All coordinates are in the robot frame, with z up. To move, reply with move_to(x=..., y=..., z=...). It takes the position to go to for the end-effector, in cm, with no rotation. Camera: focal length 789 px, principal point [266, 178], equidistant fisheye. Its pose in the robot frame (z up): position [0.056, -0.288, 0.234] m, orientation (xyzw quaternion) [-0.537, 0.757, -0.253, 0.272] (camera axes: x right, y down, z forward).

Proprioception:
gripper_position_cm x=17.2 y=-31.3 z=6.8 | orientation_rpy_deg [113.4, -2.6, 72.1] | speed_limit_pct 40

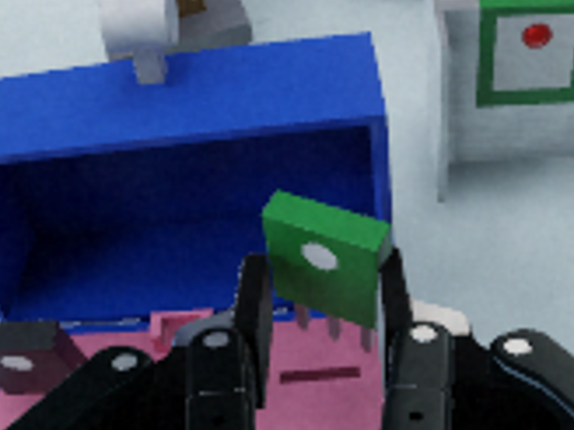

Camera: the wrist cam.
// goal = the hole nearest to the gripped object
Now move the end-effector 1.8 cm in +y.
move_to(x=17.2, y=-29.5, z=6.8)
